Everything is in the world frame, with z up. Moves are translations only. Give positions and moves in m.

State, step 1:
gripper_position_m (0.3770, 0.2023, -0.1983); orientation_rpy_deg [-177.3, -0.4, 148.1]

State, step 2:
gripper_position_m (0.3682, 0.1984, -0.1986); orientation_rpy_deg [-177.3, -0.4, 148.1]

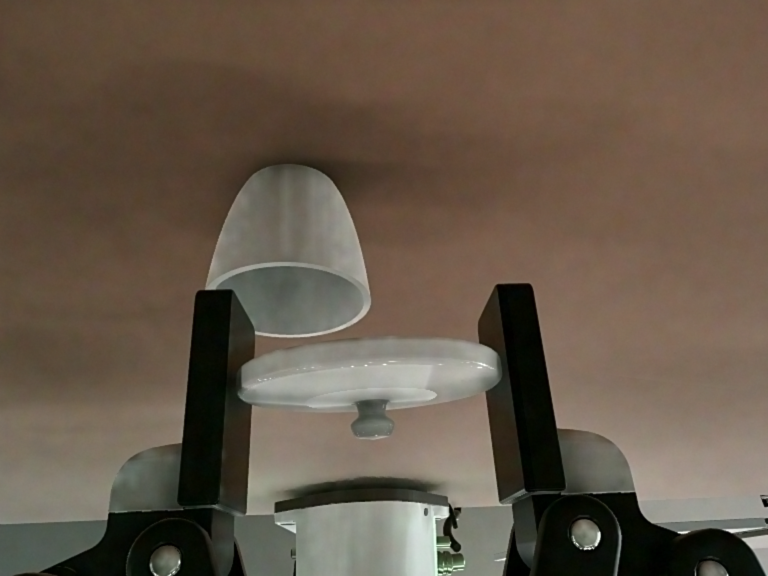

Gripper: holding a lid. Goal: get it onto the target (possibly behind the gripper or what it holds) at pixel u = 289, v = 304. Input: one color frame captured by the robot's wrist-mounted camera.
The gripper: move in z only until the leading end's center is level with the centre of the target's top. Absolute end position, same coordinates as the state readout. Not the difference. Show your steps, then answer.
Now at (0.3682, 0.1984, -0.1986)
Move by (0.0000, 0.0000, -0.0289)
x: 0.3682 + 0.0000 = 0.3682
y: 0.1984 + 0.0000 = 0.1984
z: -0.1986 - 0.0289 = -0.2275
Final answer: (0.3682, 0.1984, -0.2275)
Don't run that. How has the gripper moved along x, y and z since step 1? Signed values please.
(-0.0088, -0.0039, -0.0003)
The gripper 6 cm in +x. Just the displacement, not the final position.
(0.0600, 0.0000, 0.0000)
